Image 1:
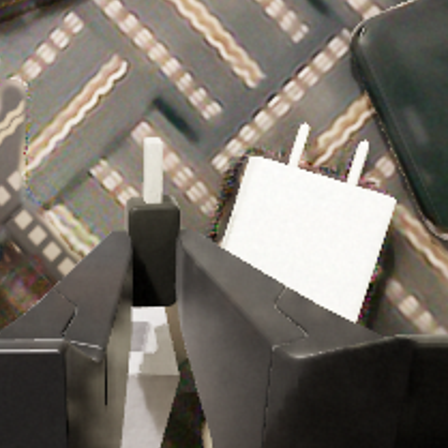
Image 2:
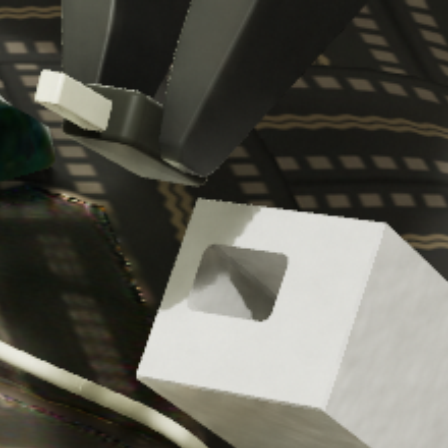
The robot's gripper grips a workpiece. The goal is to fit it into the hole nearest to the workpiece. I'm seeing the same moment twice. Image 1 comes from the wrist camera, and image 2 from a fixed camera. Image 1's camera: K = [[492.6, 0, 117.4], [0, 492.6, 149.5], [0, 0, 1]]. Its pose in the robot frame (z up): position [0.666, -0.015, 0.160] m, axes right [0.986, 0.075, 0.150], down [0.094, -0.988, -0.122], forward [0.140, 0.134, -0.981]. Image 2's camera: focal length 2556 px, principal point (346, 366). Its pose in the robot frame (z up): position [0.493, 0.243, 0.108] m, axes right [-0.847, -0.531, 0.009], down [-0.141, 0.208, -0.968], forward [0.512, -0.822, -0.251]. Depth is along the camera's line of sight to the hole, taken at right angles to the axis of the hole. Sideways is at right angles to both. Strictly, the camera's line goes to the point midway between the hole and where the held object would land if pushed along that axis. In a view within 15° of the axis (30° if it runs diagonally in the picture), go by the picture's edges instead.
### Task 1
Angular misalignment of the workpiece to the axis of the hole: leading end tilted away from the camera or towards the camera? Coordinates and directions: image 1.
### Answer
towards
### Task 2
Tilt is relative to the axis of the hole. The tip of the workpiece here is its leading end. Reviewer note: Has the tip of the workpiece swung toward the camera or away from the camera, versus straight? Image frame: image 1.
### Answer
The tip has swung 7.5° toward the camera.
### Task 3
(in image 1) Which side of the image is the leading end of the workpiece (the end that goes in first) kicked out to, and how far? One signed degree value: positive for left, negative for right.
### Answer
-10.1°
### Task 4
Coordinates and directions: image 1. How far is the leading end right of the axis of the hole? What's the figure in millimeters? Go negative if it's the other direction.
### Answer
3.4
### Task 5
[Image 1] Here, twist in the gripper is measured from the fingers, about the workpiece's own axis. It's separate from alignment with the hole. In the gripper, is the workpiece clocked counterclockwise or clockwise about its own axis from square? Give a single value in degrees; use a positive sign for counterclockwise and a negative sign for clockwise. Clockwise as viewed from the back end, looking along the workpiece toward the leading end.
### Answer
4.3
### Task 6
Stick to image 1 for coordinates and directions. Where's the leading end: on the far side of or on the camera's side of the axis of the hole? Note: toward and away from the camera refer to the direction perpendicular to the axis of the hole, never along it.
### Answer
camera's side
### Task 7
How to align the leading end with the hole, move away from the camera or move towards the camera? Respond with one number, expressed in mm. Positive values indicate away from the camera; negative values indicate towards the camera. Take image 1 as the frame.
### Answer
8.6
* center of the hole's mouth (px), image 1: (128, 335)
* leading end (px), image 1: (150, 300)
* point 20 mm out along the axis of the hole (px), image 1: (141, 274)
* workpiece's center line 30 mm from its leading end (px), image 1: (153, 173)
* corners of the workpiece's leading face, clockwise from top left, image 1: (125, 292), (171, 290), (178, 307), (128, 310)
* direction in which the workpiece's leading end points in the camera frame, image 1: [0.00, 0.96, 0.28]
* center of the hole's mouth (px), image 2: (237, 282)
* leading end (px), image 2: (180, 158)
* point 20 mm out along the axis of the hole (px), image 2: (166, 224)
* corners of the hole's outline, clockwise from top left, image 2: (207, 242), (291, 254), (268, 323), (183, 309)
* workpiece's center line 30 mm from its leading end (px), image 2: (76, 98)
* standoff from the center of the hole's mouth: 20.7 mm
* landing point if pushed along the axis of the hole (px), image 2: (252, 221)
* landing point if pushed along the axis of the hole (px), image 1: (135, 365)
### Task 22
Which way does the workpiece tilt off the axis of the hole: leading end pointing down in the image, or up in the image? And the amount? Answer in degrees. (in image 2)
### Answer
up, 5.5 degrees
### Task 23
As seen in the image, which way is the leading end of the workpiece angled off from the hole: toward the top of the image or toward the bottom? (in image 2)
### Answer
top
